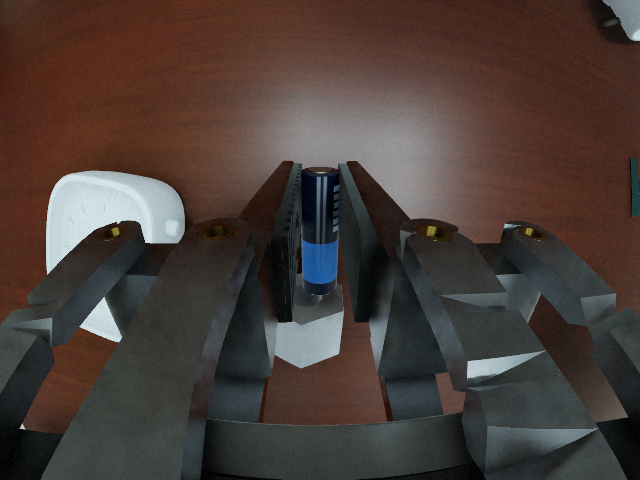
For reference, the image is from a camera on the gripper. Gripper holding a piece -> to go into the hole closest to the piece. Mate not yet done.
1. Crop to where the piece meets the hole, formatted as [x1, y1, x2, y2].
[210, 130, 390, 310]
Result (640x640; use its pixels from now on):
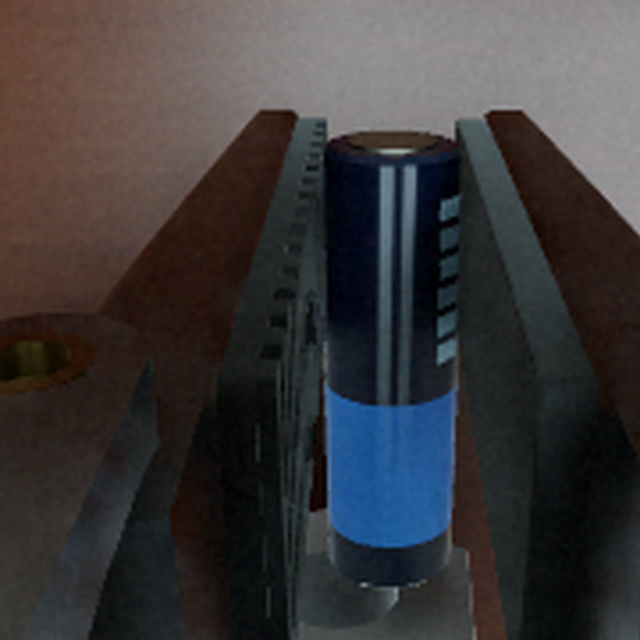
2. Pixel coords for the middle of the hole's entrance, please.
[334, 588]
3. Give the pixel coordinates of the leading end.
[389, 566]
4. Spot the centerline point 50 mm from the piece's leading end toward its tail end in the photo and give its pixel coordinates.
[392, 141]
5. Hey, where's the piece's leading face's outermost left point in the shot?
[334, 566]
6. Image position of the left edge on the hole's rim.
[270, 585]
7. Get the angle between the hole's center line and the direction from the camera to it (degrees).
53°
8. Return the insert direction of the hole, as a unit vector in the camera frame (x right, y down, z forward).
[-0.04, 0.89, 0.44]
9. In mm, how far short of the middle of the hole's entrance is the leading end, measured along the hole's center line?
3.4 mm
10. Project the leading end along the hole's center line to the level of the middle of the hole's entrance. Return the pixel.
[388, 589]
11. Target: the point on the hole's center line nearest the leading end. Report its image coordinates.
[334, 564]
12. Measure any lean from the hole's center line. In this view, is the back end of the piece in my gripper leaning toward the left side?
Yes
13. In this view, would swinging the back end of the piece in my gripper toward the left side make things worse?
Yes
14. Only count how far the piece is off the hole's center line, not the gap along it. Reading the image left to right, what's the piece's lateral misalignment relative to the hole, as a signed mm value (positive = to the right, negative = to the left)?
+6.4 mm
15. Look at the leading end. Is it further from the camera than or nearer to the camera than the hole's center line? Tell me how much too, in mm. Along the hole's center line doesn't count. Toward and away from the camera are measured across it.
further, 0.1 mm
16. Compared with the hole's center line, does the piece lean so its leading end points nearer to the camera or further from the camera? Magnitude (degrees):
nearer, 1°
